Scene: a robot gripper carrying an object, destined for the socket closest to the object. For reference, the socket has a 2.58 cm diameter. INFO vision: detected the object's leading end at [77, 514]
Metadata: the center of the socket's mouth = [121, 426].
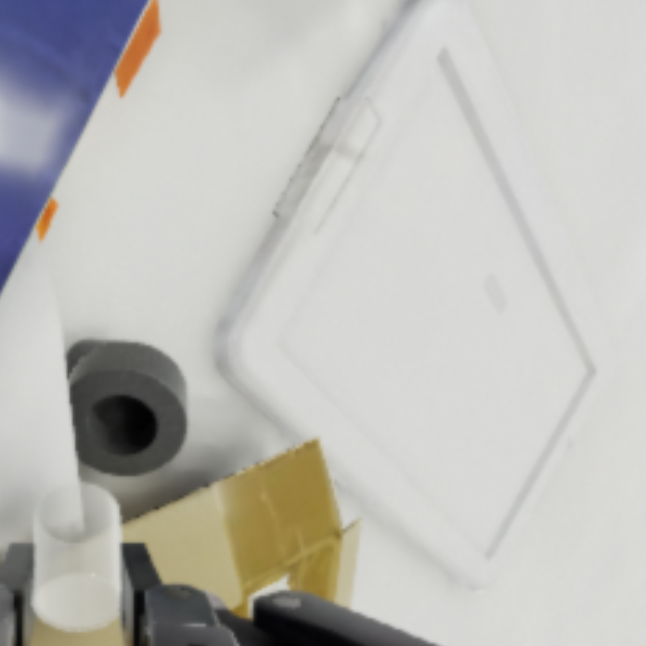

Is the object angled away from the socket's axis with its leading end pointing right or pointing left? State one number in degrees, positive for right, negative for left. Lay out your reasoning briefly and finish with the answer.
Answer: Leading end at [77, 514]
30 mm back along its center line: [78, 598]
If it were straight, that would be at [57, 598]
The difference has a component of 20.0 px right
At about 4.11 px/mm, that's 20.0 / 4.11 = 4.9 mm
Its back end leans asin(4.9 / 30) = 9° that way, so its leading end points left
So: -9

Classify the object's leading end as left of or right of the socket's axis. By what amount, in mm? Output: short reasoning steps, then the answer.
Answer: Leading end at [77, 514], socket at [121, 426]
Gap along the axis ≈ 52.8 mm
Pushed straight in, it lands at [101, 414]
Its miss has a component of 22.1 px left
Scale that way ≈ 2.79 px/mm
Offset = 22.1 / 2.79 = 7.9 mm
So: Left, 7.9 mm

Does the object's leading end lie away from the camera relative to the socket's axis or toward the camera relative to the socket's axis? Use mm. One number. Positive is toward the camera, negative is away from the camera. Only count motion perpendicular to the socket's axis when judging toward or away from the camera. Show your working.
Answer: Leading end at [77, 514], socket at [121, 426]
Gap along the axis ≈ 52.8 mm
Pushed straight in, it lands at [101, 414]
Its miss has a component of 7.7 px toward the camera
Scale that way ≈ 2.33 px/mm
Offset = 7.7 / 2.33 = 3.3 mm
So: 3.3

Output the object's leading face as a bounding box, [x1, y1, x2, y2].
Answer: [34, 482, 119, 544]

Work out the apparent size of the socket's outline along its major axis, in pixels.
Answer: 72 px

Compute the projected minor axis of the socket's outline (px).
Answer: 59 px

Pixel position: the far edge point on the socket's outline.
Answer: [115, 454]

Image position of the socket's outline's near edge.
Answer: [128, 396]

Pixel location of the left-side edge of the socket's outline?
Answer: [86, 419]

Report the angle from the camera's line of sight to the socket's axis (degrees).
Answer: 34°

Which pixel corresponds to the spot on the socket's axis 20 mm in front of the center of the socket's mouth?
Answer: [115, 460]
